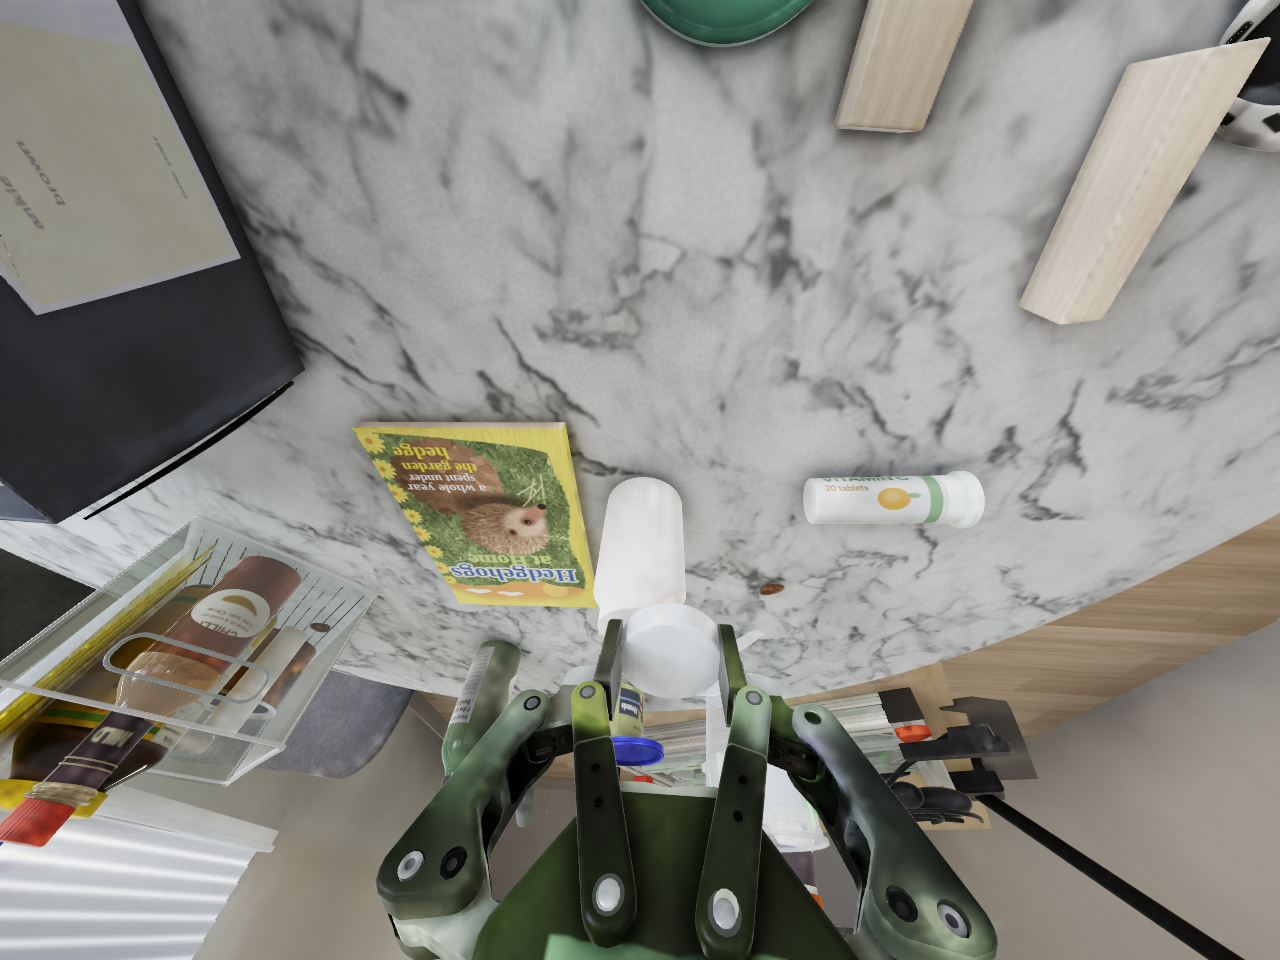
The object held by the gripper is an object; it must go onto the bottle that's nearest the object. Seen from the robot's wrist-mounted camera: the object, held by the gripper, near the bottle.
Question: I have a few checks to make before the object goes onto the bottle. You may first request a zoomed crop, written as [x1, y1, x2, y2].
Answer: [550, 520, 780, 750]
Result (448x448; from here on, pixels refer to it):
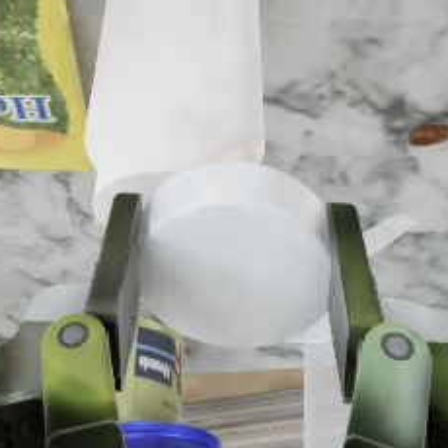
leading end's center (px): (234, 235)
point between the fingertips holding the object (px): (234, 221)
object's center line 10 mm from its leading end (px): (234, 269)
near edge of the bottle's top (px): (168, 171)
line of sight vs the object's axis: 47°
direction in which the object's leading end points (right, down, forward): [0.08, -0.41, 0.91]
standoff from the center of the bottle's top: 9.5 mm
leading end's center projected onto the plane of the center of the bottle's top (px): (234, 199)
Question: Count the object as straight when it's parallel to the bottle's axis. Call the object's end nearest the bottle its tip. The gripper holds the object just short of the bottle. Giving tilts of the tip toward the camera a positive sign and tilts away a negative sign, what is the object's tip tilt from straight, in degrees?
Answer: -17°
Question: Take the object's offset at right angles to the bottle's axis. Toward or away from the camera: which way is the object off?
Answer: Toward the camera
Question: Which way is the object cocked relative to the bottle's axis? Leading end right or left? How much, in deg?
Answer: right, 1°
